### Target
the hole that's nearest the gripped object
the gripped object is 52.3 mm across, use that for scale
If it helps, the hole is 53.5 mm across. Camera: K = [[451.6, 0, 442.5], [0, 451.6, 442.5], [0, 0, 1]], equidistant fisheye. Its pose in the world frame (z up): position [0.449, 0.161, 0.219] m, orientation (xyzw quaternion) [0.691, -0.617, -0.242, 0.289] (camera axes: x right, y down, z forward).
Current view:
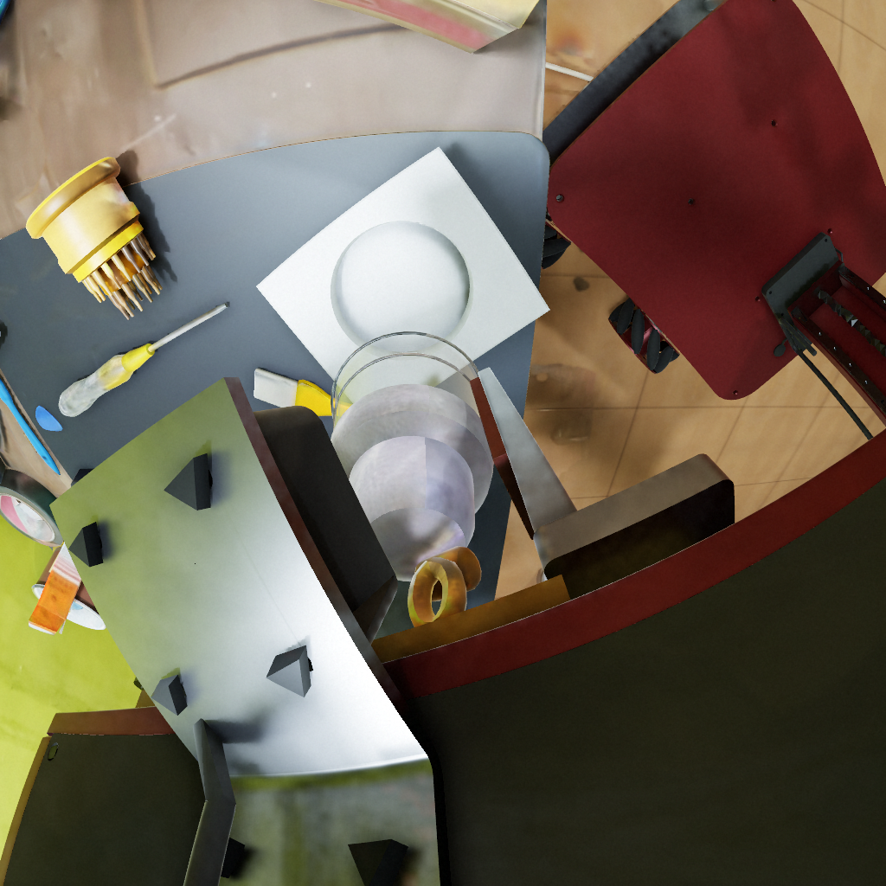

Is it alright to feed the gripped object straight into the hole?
No. Swing the gripped object's tail end 5 degrees up in the image, pivoting on its leading end. Move the gripped object 2 mm left and 34 mm up in the image. Then guide it straight in.
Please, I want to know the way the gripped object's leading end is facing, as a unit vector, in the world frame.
[-0.22, 0.03, -0.98]
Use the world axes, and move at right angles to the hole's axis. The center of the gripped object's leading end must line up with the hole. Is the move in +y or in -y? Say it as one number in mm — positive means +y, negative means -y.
6
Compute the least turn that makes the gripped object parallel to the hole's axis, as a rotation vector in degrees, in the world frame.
[-2, 5, 1]
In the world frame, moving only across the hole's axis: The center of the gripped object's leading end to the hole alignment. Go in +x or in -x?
+x
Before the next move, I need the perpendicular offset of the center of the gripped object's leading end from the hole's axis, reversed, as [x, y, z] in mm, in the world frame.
[32.2, 5.8, -10.2]
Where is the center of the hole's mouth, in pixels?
[401, 292]
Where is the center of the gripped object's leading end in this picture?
[408, 404]
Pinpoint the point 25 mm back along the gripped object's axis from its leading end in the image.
[409, 443]
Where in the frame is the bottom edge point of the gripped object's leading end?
[410, 468]
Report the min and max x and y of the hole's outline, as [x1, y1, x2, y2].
[330, 220, 473, 360]
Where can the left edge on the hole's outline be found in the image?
[330, 295]
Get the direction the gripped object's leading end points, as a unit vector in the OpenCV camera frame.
[-0.08, -0.53, 0.85]
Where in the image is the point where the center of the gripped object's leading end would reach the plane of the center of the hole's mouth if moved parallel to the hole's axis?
[409, 378]
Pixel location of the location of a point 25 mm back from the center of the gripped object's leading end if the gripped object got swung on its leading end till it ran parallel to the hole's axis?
[407, 437]
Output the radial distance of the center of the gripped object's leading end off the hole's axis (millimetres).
34
